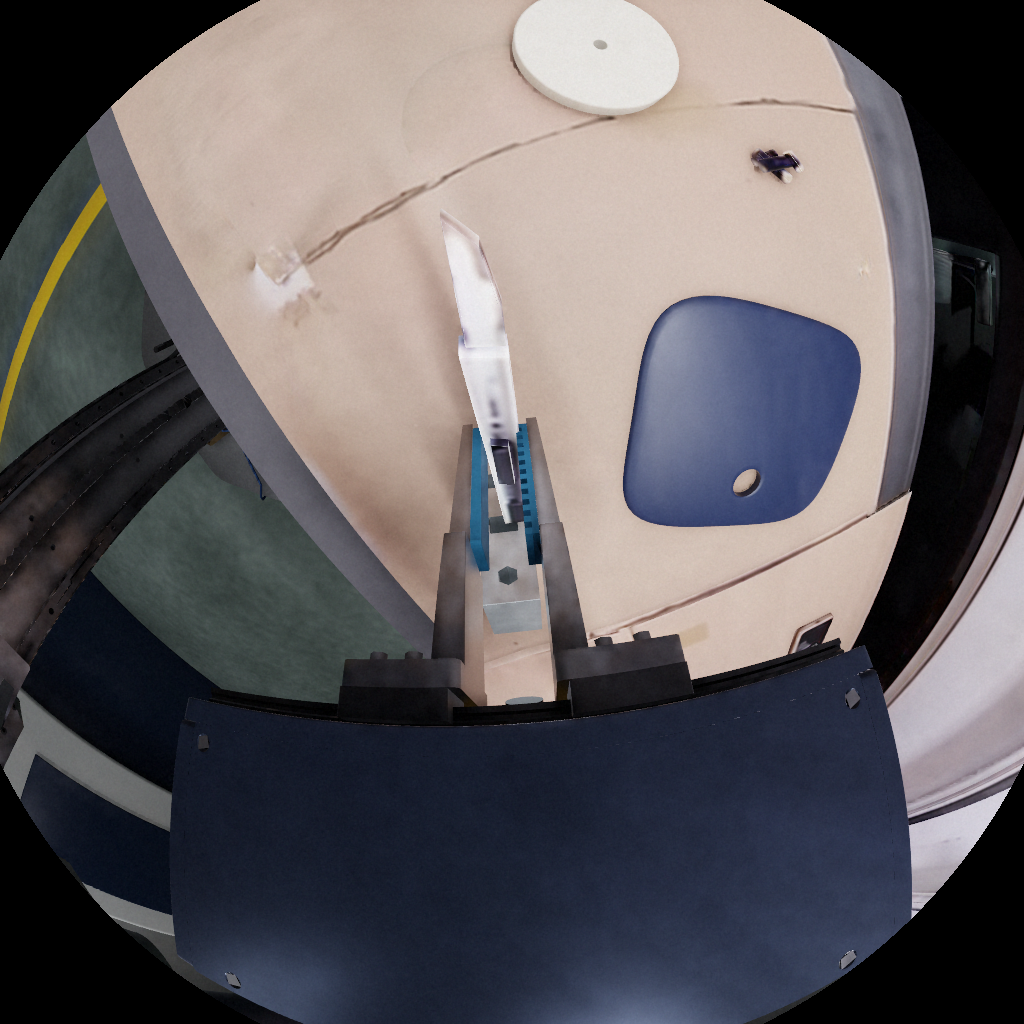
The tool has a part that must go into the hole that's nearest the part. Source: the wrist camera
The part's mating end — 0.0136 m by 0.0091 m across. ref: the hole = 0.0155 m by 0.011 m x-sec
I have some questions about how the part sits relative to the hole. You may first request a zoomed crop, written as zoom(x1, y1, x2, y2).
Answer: zoom(450, 430, 570, 550)
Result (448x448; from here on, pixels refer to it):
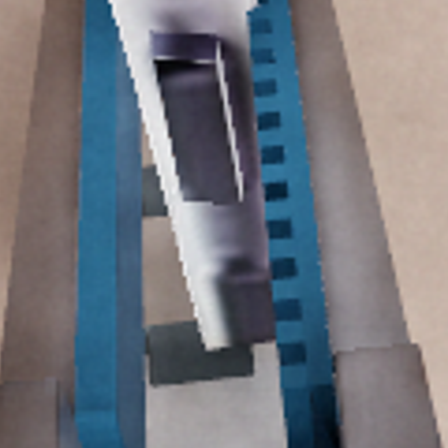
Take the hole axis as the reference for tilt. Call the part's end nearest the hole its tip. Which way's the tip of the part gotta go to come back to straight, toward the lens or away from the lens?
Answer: Toward
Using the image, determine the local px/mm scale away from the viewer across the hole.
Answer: 5.6
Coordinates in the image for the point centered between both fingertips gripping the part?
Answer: (194, 40)
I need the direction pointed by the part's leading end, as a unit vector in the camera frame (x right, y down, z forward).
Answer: [0.07, 0.37, 0.93]
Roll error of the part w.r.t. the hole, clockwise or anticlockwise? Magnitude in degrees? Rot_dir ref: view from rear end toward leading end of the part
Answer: clockwise, 1°
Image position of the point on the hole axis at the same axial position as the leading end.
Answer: (195, 328)
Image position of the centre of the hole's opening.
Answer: (199, 350)
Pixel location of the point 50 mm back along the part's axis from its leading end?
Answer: (222, 158)
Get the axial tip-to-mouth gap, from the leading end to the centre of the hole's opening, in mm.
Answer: 6 mm
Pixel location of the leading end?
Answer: (249, 319)
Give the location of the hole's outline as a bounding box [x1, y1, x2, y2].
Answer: [145, 313, 255, 387]
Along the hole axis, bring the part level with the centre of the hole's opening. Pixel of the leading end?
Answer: (252, 341)
